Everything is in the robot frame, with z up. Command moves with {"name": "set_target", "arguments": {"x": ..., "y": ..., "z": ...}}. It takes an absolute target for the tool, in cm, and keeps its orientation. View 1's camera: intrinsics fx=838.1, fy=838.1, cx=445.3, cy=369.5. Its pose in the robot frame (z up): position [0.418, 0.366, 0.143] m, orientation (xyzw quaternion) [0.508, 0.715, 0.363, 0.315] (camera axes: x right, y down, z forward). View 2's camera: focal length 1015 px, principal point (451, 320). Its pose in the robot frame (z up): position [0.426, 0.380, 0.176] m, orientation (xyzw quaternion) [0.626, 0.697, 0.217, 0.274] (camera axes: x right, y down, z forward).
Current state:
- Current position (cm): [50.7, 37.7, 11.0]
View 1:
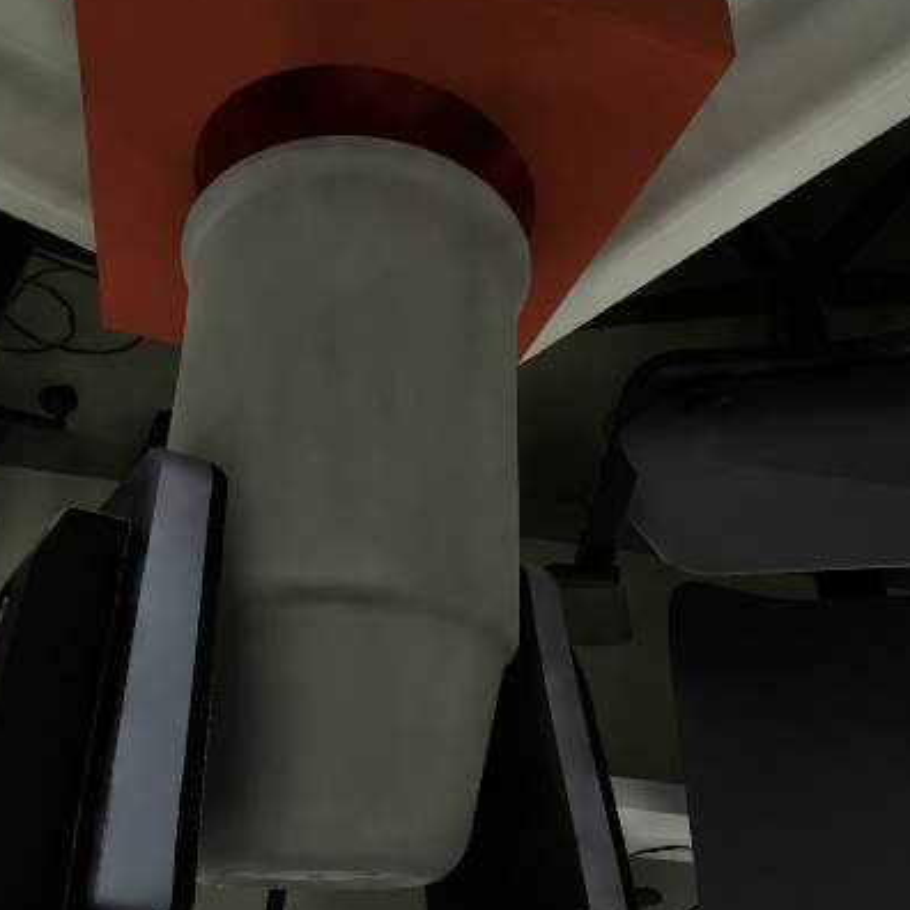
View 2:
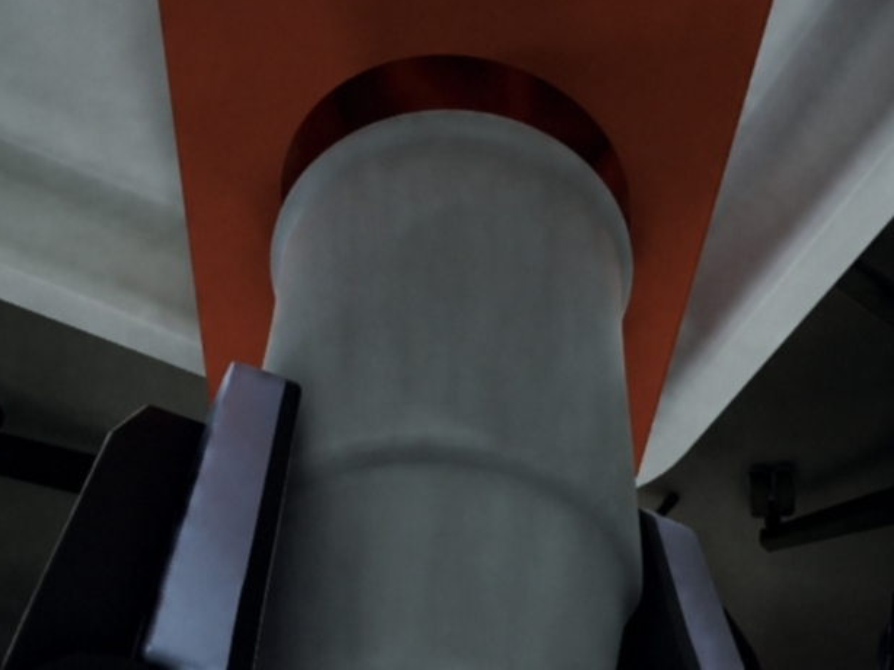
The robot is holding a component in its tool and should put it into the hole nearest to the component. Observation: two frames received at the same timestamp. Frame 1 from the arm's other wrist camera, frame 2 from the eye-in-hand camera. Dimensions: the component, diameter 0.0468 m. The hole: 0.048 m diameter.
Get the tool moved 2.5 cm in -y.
{"name": "set_target", "arguments": {"x": 50.7, "y": 35.2, "z": 11.0}}
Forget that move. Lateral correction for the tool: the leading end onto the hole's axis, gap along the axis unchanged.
{"name": "set_target", "arguments": {"x": 50.5, "y": 37.6, "z": 11.0}}
